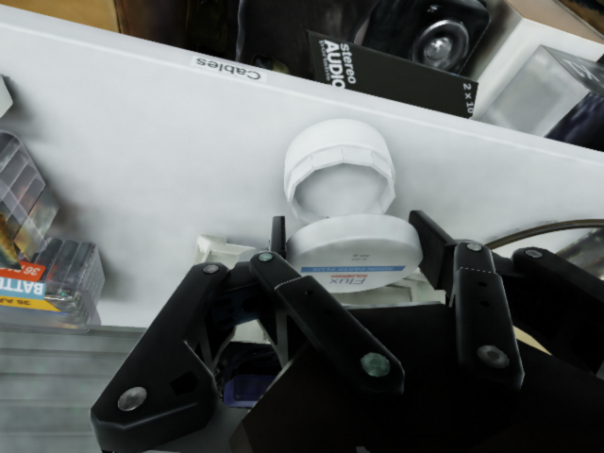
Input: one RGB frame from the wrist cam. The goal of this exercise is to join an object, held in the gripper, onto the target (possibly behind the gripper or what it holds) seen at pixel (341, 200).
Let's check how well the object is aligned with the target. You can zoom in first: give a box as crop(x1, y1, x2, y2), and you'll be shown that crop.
crop(280, 130, 510, 360)
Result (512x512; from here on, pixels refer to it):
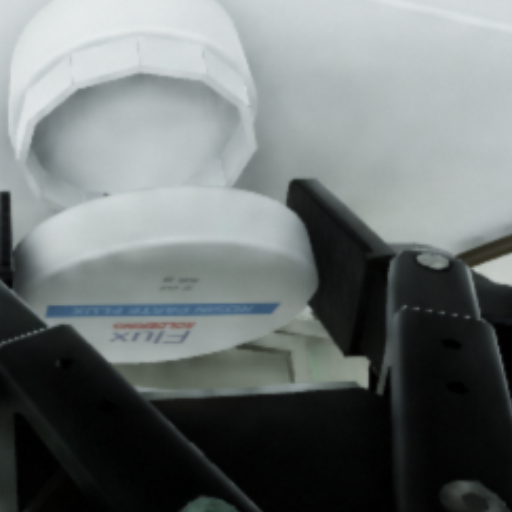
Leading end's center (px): (154, 260)
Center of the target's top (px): (136, 156)
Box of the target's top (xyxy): [18, 67, 256, 224]
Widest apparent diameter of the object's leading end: 300 px
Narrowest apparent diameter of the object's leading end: 130 px
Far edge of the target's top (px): (146, 224)
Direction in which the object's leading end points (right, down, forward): [-0.06, -0.86, 0.50]
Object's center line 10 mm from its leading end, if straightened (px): (159, 300)
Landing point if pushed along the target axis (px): (139, 157)
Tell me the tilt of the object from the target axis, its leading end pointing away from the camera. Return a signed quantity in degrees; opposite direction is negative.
-7
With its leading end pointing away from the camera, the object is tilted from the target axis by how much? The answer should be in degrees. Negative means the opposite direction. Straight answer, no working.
-7
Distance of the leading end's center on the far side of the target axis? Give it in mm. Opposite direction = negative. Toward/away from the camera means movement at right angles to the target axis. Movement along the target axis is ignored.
0.7
